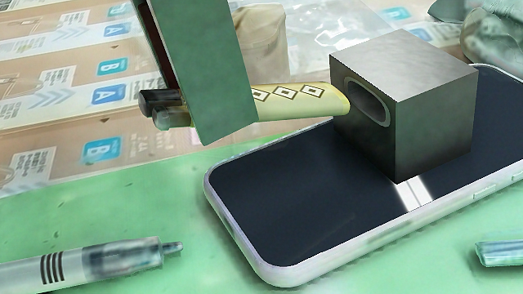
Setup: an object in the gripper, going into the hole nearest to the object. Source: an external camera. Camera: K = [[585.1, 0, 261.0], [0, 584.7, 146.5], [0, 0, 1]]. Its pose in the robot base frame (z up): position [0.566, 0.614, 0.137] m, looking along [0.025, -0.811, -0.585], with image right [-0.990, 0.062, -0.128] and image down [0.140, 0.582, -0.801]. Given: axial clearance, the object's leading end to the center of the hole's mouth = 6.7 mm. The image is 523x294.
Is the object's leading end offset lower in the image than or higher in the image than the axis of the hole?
Higher
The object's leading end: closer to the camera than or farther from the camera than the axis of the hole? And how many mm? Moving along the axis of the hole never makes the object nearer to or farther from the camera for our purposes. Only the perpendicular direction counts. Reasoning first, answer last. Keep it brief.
Leading end at x=335, y=97, hole at x=365, y=100
Gap along the axis ≈ 6.7 mm
Pushed straight in, it lands at x=349, y=92
Its miss has a component of 12.3 px farther from the camera
Scale that way ≈ 1.11 px/mm
Offset = 12.3 / 1.11 = 11.1 mm
Final answer: 11.1 mm farther
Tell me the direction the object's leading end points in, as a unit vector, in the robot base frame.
[-0.89, -0.35, -0.29]
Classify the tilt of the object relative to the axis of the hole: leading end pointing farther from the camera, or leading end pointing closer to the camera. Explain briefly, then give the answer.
If it were straight, the object would be seen about 65° from end-on
It's seen about 56° from end-on
Its back end leans 65 - 56 = 9° closer to the camera, so its leading end points farther from the camera
Final answer: Farther
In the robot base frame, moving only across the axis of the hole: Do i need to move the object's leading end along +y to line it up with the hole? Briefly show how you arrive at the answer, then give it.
Move down in the image ≈ 5.9 mm, along [-0.22, 0.55, -0.81]
Move farther from the camera ≈ -11.1 mm, along [0.31, -0.75, -0.59]
y: 5.9 × 0.55 + -11.1 × -0.75 = 11.6 mm
Final answer: Yes
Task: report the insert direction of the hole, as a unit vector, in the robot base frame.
[-0.93, -0.38, 0.00]
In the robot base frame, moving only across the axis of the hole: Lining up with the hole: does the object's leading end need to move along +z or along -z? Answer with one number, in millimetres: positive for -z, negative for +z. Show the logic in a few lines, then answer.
Move down in the image ≈ 5.9 mm, along [-0.22, 0.55, -0.81]
Move farther from the camera ≈ -11.1 mm, along [0.31, -0.75, -0.59]
z: 5.9 × -0.81 + -11.1 × -0.59 = 1.8 mm
Final answer: -1.8
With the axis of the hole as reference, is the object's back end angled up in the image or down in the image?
Up
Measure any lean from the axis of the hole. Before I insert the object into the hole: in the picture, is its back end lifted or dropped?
Lifted
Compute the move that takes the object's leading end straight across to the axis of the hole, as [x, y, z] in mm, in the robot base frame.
[-4.7, 11.5, 1.9]
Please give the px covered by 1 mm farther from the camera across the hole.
1.2
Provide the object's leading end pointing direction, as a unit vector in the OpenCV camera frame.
[0.89, -0.10, 0.44]
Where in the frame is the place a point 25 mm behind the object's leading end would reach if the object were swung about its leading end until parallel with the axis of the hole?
x=283, y=117
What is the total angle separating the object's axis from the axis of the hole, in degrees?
17
